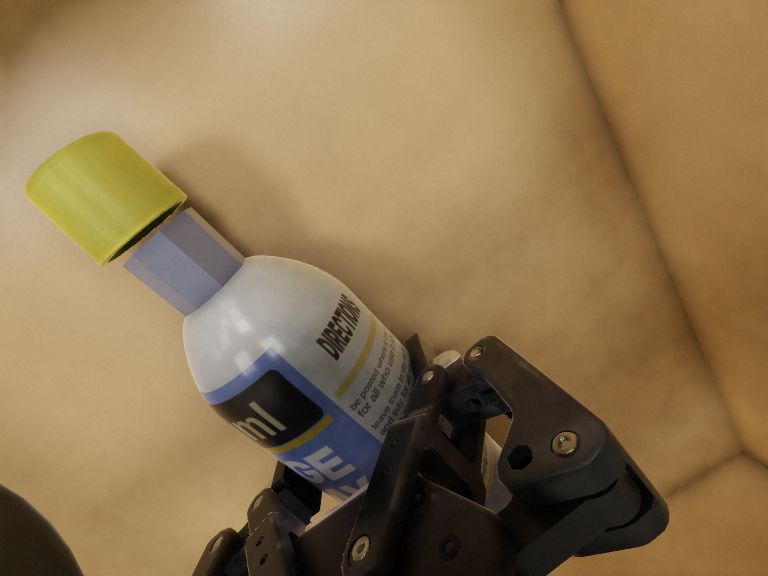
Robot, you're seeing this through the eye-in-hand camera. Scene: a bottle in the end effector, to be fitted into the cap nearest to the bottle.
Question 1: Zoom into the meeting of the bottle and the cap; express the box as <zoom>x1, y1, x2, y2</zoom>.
<zoom>60, 190, 360, 490</zoom>
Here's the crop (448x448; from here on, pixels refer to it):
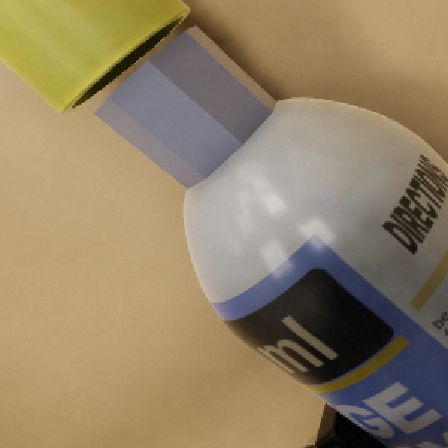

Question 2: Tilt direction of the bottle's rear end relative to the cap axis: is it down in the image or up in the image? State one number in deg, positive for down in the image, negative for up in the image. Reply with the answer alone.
-1

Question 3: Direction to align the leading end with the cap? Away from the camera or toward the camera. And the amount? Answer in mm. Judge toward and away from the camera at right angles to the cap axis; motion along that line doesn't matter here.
Hard to tell from this view: somewhere between 7 mm toward and 11 mm away. A closer look or another angle would help.

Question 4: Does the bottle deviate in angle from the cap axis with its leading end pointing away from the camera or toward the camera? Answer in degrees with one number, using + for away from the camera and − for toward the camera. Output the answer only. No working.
+1

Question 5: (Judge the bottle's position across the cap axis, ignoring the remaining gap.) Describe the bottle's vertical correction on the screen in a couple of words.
Move it down

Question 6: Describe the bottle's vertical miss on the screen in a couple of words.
Too far up

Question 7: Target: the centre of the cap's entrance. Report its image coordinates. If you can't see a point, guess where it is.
(129, 61)

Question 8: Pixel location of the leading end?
(146, 67)

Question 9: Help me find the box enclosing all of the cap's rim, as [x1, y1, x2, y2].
[71, 16, 183, 108]

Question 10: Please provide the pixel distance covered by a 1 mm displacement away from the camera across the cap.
0.4

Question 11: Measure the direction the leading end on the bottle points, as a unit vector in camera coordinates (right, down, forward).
[-0.62, -0.69, -0.38]

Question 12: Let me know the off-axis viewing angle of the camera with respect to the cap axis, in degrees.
86°

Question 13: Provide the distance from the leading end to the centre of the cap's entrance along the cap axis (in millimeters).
3 mm

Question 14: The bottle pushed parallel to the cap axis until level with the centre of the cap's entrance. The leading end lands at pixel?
(134, 57)

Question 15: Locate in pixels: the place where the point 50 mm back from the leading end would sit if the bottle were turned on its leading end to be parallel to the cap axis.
(309, 215)

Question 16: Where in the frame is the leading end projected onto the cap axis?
(141, 71)
